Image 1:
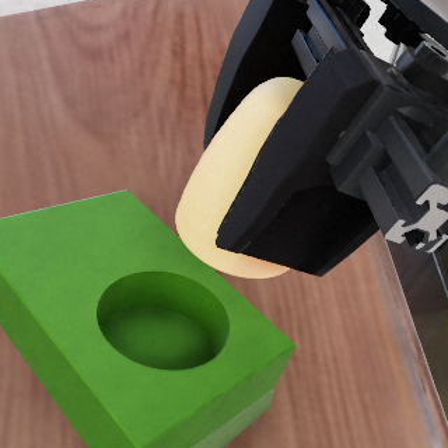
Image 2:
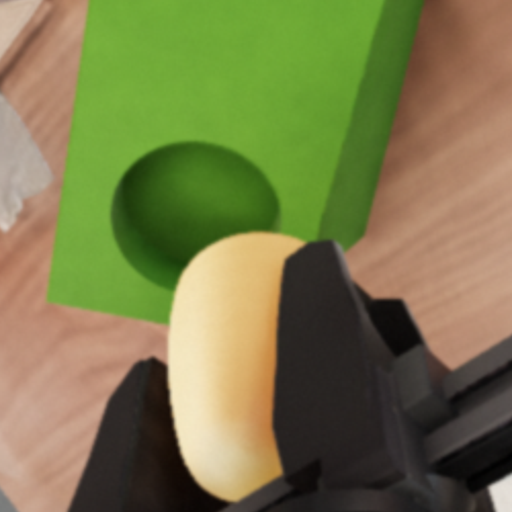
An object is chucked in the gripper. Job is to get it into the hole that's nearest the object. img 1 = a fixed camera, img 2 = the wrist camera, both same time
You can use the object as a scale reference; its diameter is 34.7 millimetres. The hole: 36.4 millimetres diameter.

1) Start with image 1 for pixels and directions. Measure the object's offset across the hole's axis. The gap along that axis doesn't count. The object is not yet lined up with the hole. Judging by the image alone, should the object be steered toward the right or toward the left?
Toward the left
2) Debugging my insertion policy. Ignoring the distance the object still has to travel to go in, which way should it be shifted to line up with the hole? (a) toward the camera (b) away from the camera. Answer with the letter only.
a
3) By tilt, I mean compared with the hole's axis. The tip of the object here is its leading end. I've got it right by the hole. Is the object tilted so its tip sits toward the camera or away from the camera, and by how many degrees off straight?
Tip away from the camera, 7°
